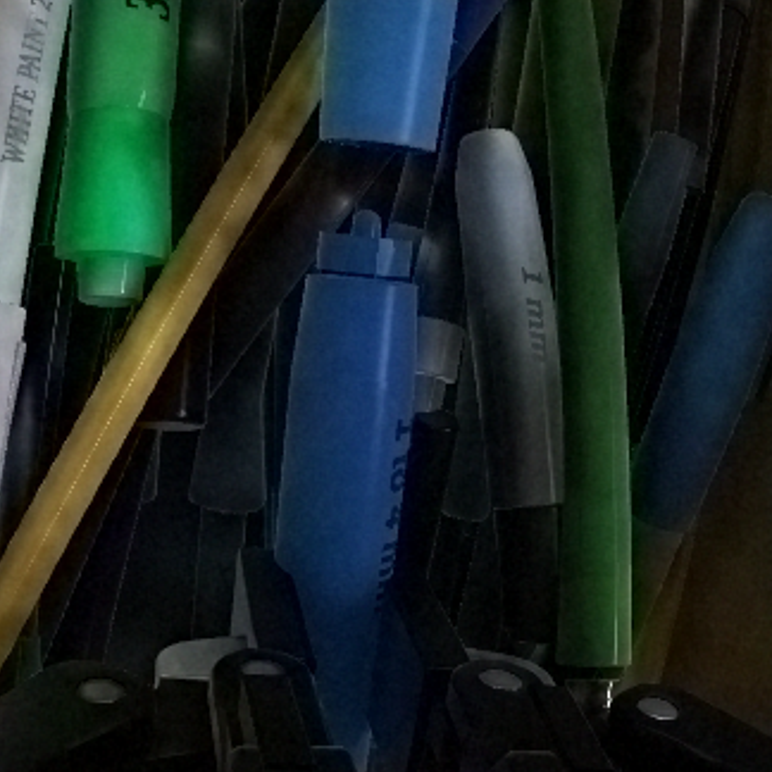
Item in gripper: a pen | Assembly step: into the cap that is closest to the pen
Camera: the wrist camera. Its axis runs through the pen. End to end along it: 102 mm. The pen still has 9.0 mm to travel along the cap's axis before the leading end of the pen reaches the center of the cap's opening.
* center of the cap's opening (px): [376, 145]
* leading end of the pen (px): [368, 209]
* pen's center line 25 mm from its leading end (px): [352, 387]
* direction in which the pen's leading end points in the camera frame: [0.07, -0.95, -0.32]
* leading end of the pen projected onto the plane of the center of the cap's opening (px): [375, 145]
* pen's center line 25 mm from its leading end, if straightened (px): [348, 386]
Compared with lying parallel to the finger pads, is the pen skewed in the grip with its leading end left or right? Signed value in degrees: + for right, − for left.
0
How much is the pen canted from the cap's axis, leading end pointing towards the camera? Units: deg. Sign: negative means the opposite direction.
-1
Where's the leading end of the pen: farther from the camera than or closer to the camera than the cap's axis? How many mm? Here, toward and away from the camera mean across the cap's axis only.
Hard to tell from this view: somewhere between 12.0 mm closer and 9.0 mm farther. A closer look or another angle would help.
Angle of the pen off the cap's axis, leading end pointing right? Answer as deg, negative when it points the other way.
-1
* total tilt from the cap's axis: 1°
